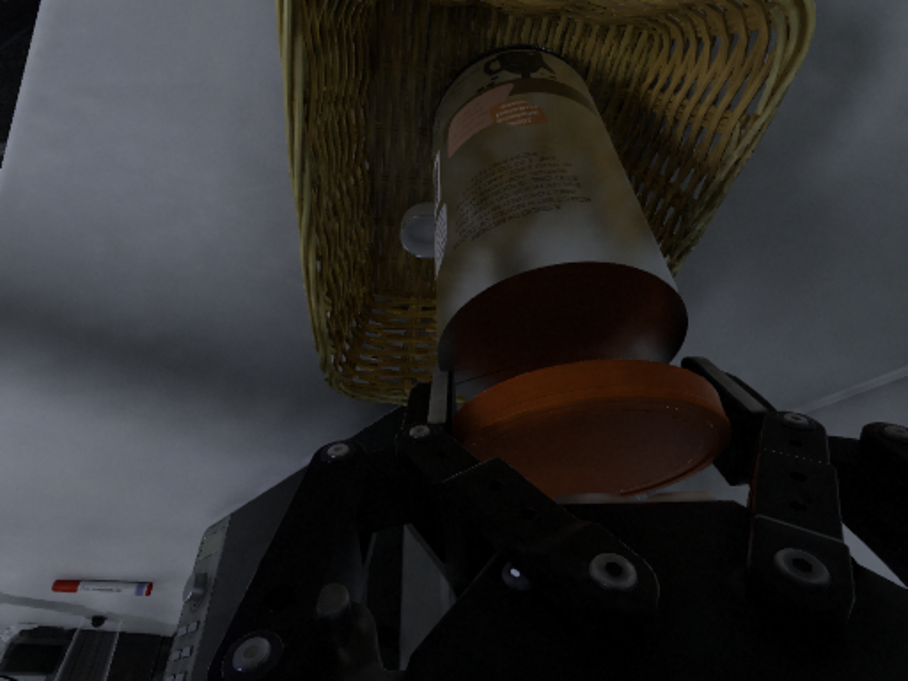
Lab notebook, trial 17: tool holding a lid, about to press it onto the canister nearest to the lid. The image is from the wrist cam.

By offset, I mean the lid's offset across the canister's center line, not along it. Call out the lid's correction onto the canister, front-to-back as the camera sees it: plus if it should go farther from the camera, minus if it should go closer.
-12.6 mm
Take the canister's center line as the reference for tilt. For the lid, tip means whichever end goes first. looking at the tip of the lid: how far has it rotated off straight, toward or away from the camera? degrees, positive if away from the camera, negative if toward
-3°
